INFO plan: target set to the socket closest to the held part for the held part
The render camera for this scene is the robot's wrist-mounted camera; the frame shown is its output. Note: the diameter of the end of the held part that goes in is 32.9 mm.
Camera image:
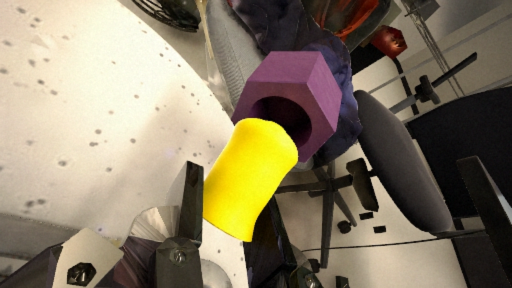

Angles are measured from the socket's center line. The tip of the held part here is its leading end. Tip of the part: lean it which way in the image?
Left
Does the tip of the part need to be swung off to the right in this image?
No.
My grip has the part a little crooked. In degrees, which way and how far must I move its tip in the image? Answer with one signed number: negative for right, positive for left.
7°
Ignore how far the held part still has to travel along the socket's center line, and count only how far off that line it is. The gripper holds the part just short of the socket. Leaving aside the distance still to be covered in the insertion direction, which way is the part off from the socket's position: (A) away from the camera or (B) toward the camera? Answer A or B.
B
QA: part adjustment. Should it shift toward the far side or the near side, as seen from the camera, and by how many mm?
Far side, 8.2 mm
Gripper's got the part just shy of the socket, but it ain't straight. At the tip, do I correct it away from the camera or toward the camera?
Away
